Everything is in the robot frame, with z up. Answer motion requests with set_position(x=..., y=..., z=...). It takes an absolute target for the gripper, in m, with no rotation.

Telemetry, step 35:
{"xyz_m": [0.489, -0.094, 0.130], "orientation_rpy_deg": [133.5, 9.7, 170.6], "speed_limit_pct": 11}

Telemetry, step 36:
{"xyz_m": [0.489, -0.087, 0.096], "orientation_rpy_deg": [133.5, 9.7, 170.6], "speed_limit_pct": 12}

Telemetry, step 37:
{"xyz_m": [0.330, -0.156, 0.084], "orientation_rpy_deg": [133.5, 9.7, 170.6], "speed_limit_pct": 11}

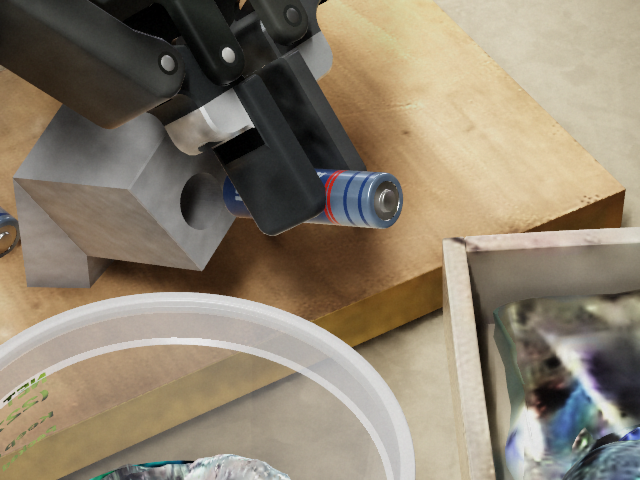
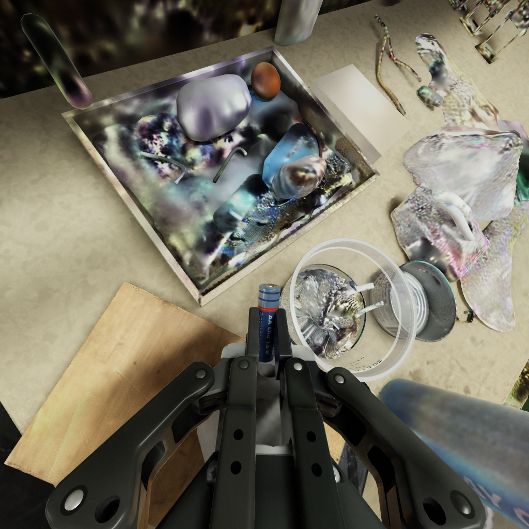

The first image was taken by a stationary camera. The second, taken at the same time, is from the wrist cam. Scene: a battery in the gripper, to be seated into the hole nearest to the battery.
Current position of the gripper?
[0.330, -0.156, 0.084]

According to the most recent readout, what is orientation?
[133.5, 9.7, 170.6]

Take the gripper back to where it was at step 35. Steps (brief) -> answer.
Now at [0.330, -0.156, 0.084]
Move by [0.159, 0.062, 0.046]
x: 0.330 + 0.159 = 0.489
y: -0.156 + 0.062 = -0.094
z: 0.084 + 0.046 = 0.130
=> set_position(x=0.489, y=-0.094, z=0.130)
